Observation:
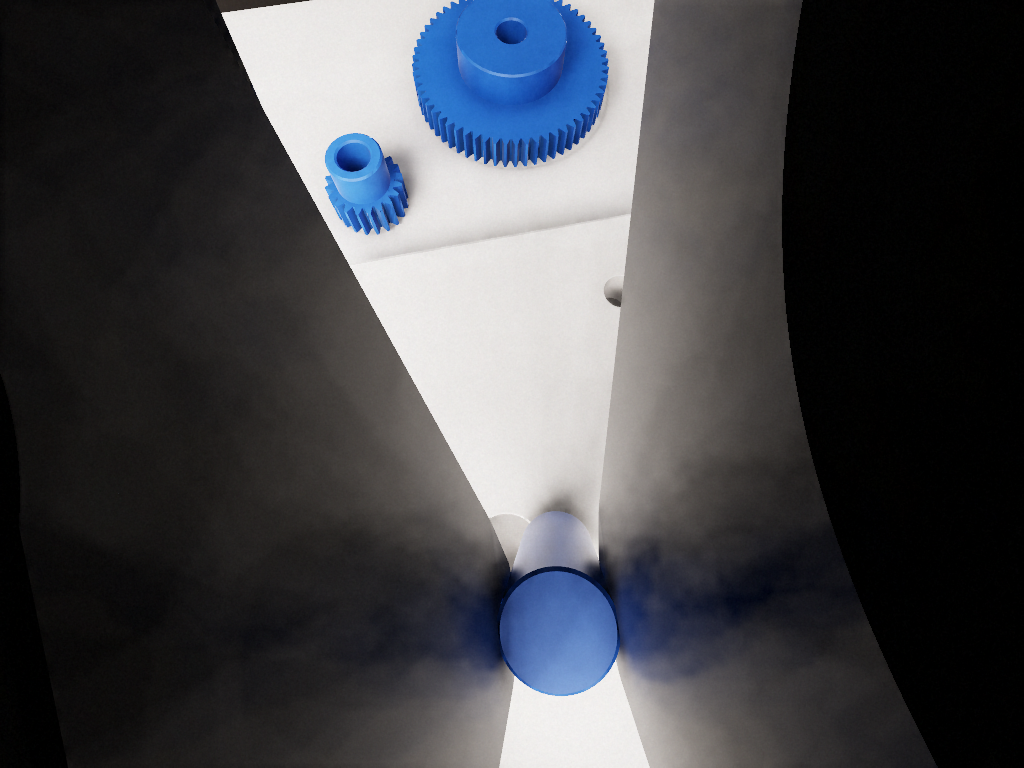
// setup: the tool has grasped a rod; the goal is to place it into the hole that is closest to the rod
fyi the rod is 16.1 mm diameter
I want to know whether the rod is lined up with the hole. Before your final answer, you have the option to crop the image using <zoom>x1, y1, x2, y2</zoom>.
<zoom>400, 440, 650, 690</zoom>
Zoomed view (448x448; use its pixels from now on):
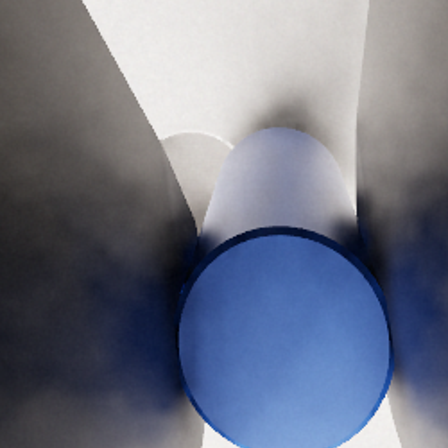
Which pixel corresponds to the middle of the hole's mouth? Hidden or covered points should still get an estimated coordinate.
[191, 198]
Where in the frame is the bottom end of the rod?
[280, 191]
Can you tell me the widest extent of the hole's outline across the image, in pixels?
136 px
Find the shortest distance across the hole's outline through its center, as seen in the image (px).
128 px
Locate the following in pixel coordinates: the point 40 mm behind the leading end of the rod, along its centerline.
[282, 298]
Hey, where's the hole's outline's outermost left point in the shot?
[126, 198]
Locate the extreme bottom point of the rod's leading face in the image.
[281, 257]
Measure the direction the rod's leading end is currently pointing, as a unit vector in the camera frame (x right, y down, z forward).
[0.08, 0.10, 0.99]
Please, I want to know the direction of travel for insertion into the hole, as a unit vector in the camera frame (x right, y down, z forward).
[-0.02, 0.25, 0.97]
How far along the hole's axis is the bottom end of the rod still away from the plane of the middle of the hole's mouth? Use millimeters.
Unclear when looking along the axis: roughly 0 to 9 mm. A side view would settle it.
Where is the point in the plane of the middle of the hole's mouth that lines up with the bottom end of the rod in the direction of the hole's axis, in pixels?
[277, 189]
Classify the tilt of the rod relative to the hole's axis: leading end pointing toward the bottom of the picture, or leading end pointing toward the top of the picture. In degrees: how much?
Up, 9 degrees
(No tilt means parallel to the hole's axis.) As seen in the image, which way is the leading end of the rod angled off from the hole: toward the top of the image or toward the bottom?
top
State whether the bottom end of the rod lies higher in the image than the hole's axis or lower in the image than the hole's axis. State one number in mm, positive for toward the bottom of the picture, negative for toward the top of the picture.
-1.0
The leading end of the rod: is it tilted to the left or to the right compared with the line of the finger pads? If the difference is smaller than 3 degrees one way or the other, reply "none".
none
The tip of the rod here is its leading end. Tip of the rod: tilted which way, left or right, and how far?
6° to the right
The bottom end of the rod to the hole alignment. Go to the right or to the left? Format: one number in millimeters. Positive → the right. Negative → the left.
-11.2
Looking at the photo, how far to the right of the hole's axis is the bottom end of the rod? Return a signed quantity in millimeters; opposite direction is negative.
11.2
